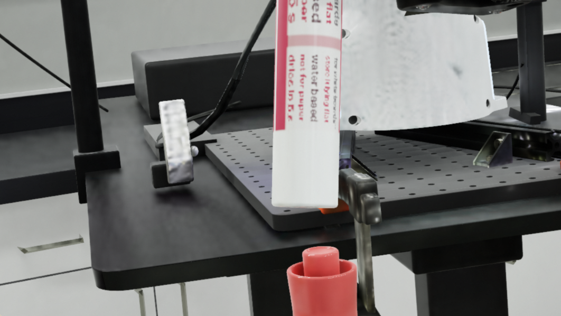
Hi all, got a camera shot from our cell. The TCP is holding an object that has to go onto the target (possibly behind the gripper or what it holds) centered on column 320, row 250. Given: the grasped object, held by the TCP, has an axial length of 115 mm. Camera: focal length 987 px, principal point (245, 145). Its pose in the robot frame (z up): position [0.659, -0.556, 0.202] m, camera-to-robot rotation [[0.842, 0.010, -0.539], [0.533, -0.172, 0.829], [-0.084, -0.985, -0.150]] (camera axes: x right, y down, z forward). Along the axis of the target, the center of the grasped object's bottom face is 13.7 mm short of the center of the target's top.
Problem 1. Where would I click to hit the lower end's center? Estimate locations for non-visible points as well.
(304, 207)
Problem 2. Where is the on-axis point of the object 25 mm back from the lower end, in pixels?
(306, 109)
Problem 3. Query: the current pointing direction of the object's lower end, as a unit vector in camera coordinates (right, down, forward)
[-0.03, 1.00, -0.09]
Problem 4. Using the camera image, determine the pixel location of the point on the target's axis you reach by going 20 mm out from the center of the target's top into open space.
(314, 176)
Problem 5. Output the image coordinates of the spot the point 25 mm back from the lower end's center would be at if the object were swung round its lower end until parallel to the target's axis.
(297, 110)
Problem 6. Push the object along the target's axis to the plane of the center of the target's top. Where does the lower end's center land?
(308, 259)
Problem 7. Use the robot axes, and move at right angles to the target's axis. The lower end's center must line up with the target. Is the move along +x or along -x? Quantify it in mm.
-x, 1.0 mm
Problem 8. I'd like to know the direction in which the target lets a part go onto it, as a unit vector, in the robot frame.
[0.00, 0.00, -1.00]
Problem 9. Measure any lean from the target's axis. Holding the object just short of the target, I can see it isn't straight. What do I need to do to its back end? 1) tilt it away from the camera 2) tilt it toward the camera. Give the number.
2
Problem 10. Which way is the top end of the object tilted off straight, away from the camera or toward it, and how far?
Away from the camera, 14 degrees
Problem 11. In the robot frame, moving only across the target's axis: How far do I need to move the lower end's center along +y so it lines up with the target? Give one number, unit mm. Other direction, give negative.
8.4
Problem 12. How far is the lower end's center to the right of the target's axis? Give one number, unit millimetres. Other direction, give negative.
-3.2
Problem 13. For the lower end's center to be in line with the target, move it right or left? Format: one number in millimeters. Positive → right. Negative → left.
3.2
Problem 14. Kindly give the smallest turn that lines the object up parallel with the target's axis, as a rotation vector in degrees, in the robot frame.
[15, 2, 0]
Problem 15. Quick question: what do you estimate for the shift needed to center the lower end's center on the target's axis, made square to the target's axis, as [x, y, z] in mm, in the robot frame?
[-1.0, 8.4, 0.0]
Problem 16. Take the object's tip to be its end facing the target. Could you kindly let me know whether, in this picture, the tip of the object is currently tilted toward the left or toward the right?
The tip is tilted toward the left.
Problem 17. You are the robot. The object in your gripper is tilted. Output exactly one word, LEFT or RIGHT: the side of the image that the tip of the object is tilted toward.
LEFT
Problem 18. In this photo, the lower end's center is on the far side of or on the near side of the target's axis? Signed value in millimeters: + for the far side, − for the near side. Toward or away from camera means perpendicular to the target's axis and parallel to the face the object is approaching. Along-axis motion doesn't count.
-7.8
